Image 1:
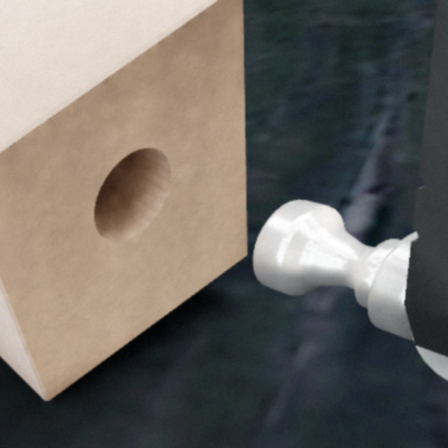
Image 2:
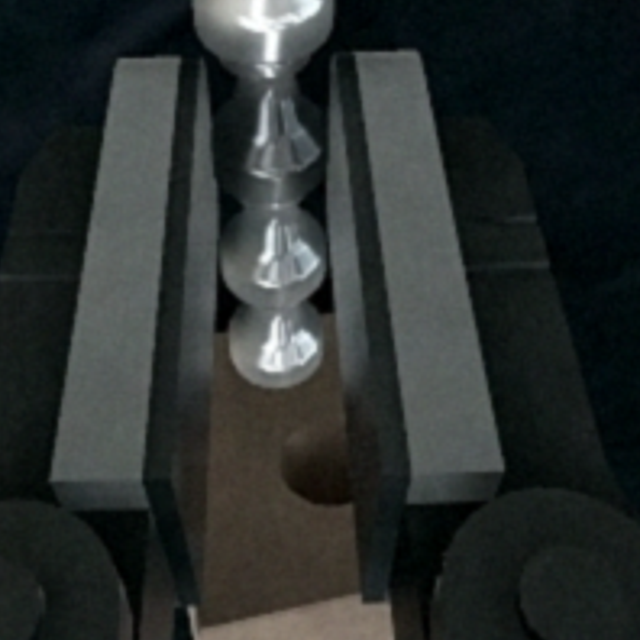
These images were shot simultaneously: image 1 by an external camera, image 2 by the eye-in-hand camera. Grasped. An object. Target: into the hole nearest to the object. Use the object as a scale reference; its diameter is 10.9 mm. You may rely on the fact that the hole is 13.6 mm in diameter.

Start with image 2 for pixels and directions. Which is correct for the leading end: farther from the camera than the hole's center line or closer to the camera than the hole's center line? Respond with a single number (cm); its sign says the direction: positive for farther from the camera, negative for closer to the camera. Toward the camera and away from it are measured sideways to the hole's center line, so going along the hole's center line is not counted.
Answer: -0.03

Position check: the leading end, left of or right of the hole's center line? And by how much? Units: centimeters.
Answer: left, 0.66 cm

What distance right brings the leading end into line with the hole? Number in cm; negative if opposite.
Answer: 0.66

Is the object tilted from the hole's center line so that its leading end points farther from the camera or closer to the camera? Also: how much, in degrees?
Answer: farther, 12°

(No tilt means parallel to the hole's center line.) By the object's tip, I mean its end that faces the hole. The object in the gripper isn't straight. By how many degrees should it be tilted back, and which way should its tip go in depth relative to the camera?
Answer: 12°, tip toward the camera
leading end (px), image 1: (283, 244)
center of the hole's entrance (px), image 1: (133, 196)
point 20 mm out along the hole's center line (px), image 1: (235, 260)
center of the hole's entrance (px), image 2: (330, 461)
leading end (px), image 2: (276, 348)
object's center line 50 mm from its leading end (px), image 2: (263, 9)
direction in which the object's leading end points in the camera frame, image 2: [0.03, 0.67, 0.75]
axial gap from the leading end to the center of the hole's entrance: 2.14 cm
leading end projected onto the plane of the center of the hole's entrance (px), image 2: (279, 463)
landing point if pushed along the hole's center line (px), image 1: (169, 178)

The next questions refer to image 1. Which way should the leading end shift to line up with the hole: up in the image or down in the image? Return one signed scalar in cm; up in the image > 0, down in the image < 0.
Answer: -0.45

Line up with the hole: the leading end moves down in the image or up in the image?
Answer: down

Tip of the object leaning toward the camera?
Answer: No
